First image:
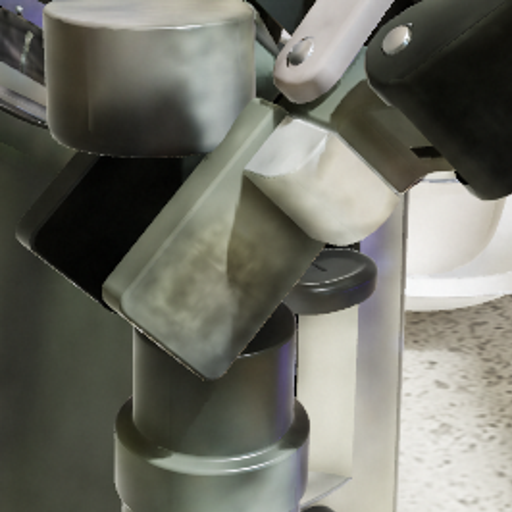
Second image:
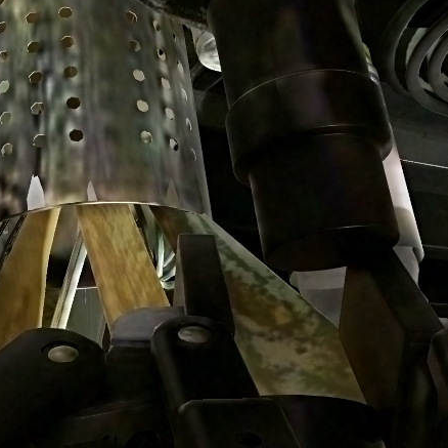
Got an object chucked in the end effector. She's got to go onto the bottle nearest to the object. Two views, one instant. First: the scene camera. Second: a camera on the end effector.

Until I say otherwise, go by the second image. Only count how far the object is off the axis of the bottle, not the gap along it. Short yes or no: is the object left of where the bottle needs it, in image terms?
Yes

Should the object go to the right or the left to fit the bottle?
It should go to the right.

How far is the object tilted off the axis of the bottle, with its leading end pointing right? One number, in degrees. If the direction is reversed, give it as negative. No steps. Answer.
7

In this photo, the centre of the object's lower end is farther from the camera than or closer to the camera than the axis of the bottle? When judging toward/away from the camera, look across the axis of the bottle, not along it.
Farther

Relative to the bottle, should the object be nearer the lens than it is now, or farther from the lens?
Nearer

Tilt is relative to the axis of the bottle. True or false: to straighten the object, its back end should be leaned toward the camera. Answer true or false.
false

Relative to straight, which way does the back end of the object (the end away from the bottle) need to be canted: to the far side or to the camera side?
Far side
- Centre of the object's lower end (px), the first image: [152, 134]
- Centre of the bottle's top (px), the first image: [215, 318]
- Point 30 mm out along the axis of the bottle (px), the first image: [219, 134]
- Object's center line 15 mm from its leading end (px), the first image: [150, 33]
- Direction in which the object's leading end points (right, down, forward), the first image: [-0.04, 0.95, 0.31]
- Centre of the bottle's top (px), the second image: [332, 251]
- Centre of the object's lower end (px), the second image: [290, 412]
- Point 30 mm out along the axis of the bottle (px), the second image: [368, 422]
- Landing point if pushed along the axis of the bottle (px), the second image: [264, 265]
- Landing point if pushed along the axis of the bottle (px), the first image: [152, 292]

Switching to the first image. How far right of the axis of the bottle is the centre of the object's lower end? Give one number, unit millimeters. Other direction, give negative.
-9.6
